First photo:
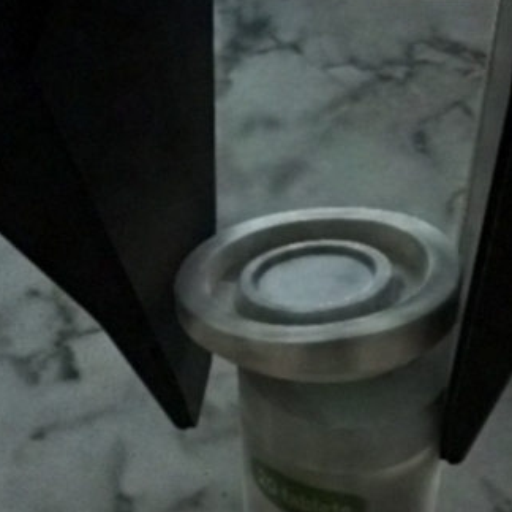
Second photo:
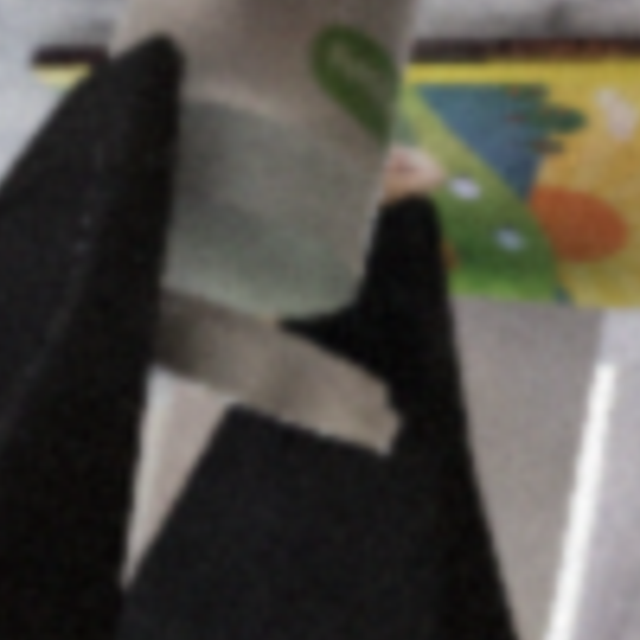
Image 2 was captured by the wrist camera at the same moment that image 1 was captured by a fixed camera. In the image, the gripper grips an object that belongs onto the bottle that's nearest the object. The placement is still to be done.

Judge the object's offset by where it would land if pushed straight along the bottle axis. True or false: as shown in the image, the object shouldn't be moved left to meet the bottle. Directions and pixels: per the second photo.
False

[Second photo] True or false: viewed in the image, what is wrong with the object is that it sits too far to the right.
True

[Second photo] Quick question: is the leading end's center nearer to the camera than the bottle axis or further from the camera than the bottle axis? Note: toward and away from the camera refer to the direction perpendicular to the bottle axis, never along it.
Further

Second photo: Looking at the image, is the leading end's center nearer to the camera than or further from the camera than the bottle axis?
Further

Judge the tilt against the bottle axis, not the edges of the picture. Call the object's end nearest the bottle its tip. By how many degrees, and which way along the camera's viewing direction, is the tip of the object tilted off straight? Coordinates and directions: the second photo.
11° toward the camera

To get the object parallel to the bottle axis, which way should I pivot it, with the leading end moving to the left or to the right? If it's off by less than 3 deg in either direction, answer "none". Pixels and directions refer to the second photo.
Left
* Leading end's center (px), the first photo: (317, 314)
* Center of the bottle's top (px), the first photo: (346, 341)
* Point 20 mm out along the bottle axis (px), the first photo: (353, 220)
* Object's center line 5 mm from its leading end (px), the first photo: (317, 279)
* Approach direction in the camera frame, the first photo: [0.06, 0.64, 0.76]
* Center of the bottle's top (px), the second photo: (207, 259)
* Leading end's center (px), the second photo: (228, 325)
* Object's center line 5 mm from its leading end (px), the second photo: (209, 376)
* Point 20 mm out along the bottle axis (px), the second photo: (152, 466)
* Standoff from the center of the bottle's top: 5.0 mm
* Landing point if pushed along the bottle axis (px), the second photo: (241, 275)
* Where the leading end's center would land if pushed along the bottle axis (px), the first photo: (316, 342)

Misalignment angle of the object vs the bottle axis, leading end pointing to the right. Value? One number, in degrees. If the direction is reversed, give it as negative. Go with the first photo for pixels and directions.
1

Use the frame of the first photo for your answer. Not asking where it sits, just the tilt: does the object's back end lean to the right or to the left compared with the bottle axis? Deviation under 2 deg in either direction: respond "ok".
ok
